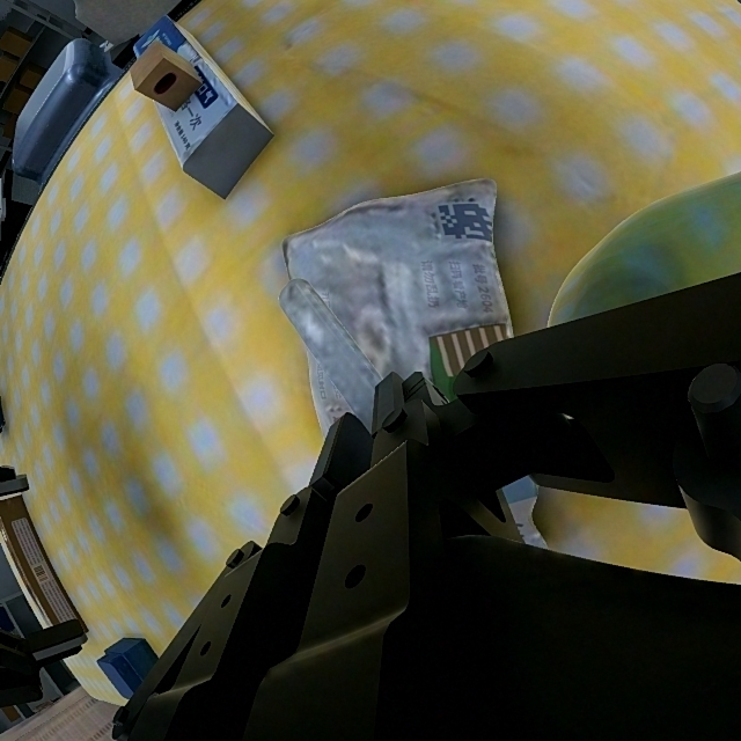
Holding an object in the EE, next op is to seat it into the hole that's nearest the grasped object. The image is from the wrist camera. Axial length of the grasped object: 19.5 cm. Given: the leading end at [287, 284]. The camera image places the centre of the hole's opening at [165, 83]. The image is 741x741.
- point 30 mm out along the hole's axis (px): [173, 104]
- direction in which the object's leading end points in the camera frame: [-0.55, -0.77, 0.31]
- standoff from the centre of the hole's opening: 172.0 mm
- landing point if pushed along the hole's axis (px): [181, 76]
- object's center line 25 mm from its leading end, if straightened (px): [318, 340]
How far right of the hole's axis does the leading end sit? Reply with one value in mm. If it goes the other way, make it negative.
10.7
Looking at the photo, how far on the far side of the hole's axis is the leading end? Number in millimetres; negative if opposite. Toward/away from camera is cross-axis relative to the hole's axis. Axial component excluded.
0.9
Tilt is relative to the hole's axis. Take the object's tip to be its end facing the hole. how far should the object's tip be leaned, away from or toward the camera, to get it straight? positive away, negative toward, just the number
-12°
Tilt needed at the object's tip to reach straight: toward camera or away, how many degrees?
Toward, 12°
